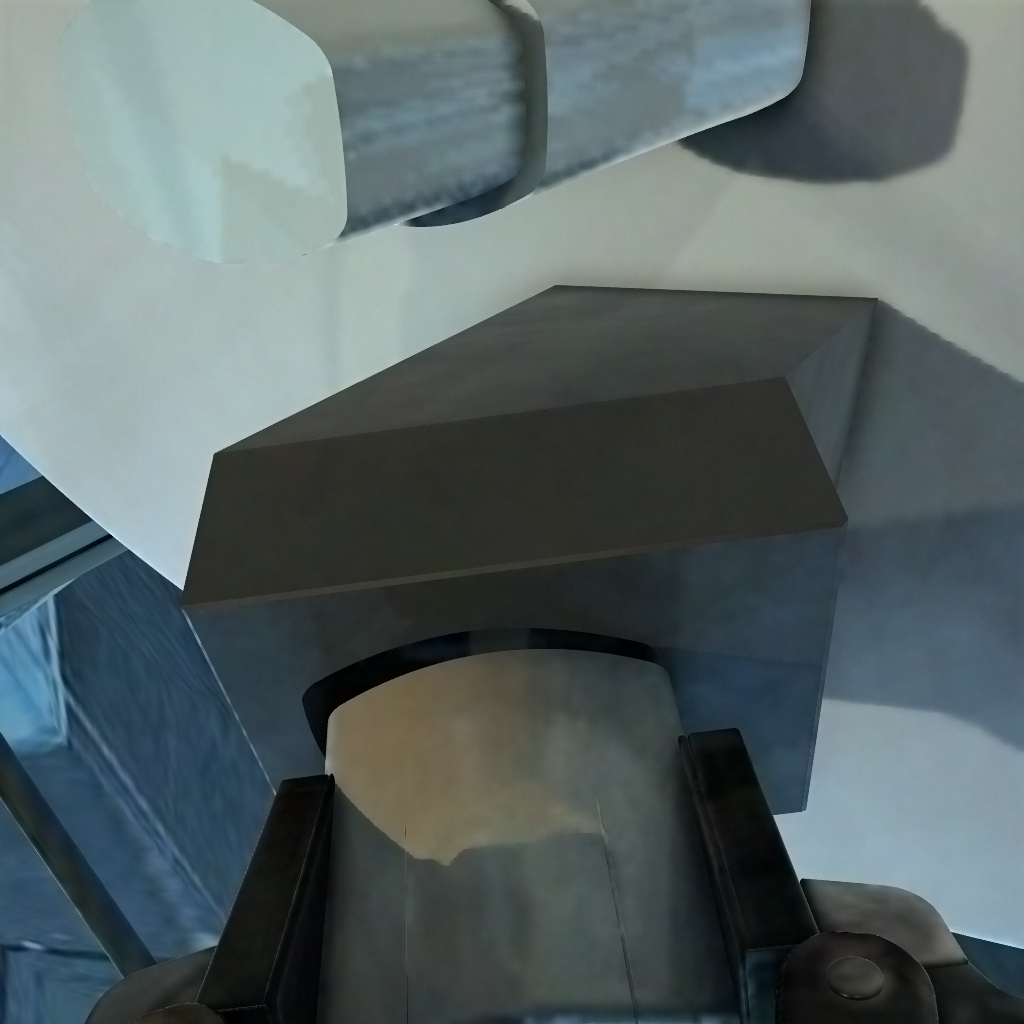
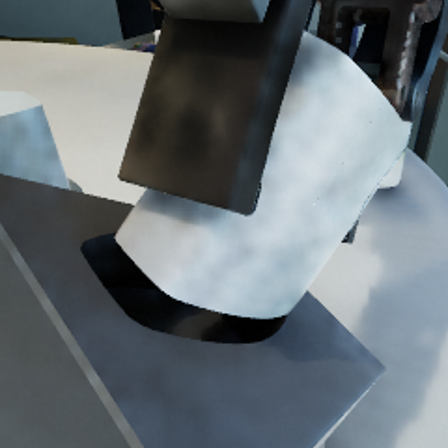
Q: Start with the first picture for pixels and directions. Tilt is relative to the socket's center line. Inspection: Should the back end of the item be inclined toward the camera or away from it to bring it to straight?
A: The back end should be inclined 4° away from the camera.
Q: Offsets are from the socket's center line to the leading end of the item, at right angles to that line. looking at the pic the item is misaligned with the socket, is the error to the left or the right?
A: to the right
